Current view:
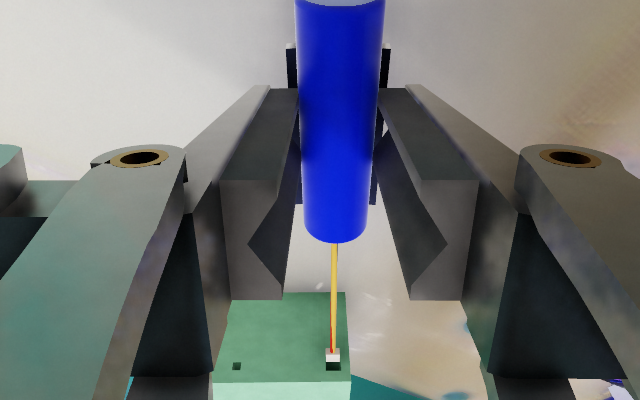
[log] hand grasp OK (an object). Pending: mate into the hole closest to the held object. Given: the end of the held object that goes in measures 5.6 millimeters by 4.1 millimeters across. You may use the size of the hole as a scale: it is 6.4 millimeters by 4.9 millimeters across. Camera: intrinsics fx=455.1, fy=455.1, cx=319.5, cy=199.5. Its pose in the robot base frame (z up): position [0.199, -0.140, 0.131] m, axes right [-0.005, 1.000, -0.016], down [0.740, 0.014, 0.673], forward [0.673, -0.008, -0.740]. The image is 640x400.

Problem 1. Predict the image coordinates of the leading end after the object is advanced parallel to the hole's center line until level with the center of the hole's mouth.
(332,360)
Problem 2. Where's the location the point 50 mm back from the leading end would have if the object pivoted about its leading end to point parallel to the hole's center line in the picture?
(336,284)
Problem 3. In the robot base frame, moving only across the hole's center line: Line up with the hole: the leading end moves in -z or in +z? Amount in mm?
+z, 2 mm
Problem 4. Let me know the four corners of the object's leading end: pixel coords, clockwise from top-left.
(325,354), (339,354), (339,362), (325,362)
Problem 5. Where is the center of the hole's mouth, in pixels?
(333,365)
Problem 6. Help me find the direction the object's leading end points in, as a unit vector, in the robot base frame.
[1.00, 0.01, 0.01]
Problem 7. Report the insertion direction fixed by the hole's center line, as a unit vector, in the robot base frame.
[1.00, 0.00, 0.00]
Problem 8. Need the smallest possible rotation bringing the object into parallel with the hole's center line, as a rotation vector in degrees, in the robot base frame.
[0, 1, -1]
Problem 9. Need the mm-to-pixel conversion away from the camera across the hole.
2.3
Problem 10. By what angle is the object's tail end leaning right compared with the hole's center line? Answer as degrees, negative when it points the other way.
-1
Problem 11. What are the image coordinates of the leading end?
(332,358)
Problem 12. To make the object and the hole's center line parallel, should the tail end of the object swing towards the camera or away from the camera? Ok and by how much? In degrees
Towards, 1 degree
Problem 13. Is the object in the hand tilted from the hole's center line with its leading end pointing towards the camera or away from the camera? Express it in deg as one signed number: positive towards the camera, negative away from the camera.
1
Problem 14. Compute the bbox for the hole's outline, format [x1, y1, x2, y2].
[325, 359, 341, 370]
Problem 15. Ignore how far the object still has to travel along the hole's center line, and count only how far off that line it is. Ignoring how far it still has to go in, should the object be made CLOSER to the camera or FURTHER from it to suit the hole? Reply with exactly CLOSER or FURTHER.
CLOSER
